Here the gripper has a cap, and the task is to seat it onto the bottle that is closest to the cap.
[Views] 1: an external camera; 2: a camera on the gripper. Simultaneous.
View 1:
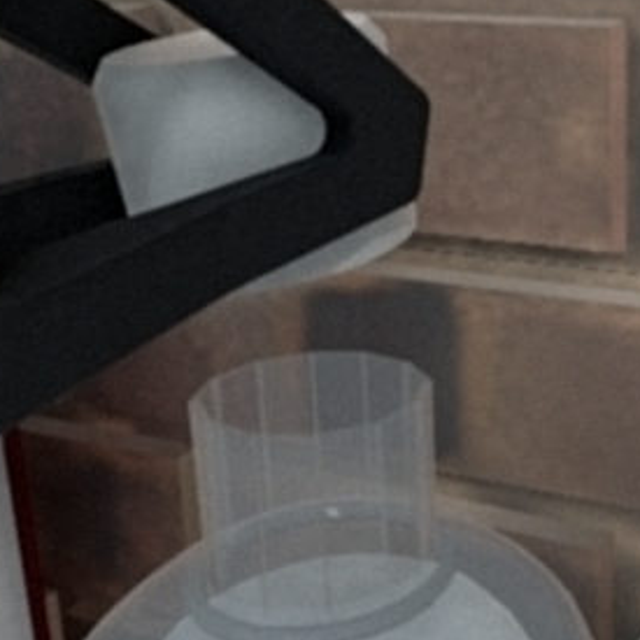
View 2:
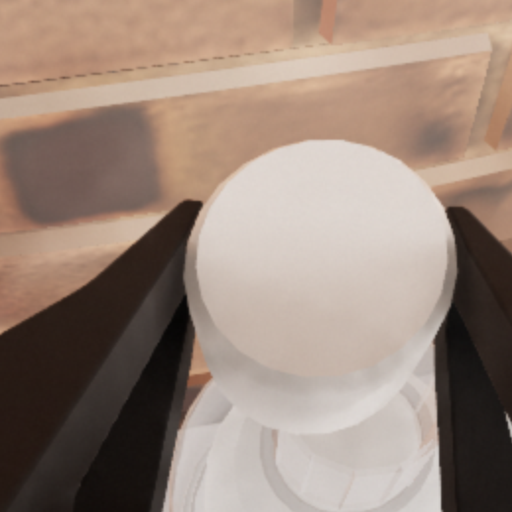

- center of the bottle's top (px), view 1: [313, 390]
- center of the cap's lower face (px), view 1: [285, 243]
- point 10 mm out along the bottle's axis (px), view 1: [308, 321]
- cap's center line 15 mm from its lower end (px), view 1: [260, 141]
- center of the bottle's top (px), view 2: [364, 393]
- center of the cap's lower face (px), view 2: [313, 322]
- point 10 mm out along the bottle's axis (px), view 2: [372, 372]
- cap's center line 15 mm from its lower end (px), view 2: [317, 291]
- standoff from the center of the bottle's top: 18 mm
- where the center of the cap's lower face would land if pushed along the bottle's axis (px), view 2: [306, 367]
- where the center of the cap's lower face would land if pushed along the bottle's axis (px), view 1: [294, 363]

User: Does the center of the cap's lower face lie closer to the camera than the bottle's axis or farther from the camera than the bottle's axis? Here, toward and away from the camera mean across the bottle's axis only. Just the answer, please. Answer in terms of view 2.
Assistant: farther

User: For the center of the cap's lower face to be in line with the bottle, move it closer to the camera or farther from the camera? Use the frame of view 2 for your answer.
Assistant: closer

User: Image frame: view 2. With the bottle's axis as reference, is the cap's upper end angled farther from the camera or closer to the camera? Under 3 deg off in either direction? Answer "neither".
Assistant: closer

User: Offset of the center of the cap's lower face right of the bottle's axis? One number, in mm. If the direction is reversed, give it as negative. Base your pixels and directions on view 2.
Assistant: -11

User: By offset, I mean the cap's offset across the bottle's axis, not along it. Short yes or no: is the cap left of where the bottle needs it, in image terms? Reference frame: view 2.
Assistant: Yes

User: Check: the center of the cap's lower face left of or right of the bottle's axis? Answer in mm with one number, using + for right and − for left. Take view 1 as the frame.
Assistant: -2
